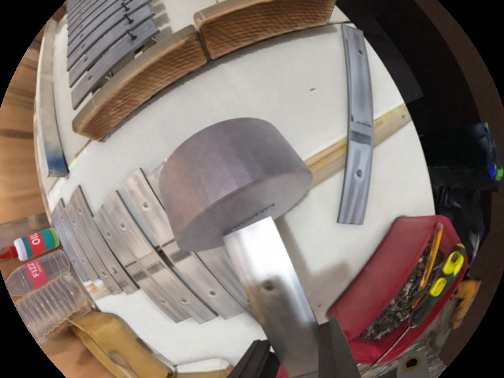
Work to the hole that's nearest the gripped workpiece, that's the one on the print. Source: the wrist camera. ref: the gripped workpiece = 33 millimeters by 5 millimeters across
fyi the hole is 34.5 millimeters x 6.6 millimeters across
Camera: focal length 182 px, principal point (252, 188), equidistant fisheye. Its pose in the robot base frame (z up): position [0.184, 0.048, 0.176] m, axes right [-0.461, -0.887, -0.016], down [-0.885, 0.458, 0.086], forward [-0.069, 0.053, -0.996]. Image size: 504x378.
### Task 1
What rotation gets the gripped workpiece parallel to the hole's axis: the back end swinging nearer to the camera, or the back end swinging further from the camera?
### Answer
Nearer

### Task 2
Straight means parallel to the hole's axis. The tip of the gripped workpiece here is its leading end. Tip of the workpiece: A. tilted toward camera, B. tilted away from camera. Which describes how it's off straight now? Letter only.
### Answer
A

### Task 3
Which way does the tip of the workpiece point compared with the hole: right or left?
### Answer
Right

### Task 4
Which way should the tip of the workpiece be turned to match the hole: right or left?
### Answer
Left

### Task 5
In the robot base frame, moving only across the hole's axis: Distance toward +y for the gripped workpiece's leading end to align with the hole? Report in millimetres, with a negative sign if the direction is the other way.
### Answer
-4

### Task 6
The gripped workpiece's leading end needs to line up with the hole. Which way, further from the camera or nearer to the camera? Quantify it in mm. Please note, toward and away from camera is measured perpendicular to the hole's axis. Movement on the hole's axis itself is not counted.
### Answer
Can't tell exactly from this view: somewhere between 8 mm nearer and 2 mm further. A closer look or another angle would help.

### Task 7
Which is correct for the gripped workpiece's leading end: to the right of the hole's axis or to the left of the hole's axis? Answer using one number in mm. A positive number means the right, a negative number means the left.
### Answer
-4

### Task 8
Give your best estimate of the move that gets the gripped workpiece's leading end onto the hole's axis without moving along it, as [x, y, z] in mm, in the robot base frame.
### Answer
[0.7, -4.3, 0.7]

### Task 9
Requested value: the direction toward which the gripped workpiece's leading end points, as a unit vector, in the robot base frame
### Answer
[0.93, -0.05, -0.36]

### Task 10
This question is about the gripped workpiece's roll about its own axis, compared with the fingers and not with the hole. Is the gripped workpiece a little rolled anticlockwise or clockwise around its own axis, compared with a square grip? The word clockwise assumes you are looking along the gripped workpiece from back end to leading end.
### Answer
Clockwise

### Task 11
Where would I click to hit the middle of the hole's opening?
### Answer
(250, 218)

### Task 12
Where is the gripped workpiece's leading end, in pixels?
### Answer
(246, 227)

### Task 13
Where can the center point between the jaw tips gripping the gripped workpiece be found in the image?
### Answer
(298, 344)

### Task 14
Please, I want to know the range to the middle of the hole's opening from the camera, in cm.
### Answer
11.0 cm

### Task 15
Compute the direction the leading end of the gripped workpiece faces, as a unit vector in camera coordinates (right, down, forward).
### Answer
[-0.38, -0.88, 0.29]

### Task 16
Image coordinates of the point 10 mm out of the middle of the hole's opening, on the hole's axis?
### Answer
(258, 233)

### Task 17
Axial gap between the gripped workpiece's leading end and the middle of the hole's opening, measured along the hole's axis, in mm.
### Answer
3 mm

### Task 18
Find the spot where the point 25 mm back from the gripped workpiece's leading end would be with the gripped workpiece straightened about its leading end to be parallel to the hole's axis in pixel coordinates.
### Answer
(266, 263)

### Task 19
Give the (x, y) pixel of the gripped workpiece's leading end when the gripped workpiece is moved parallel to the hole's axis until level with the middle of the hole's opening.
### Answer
(244, 222)
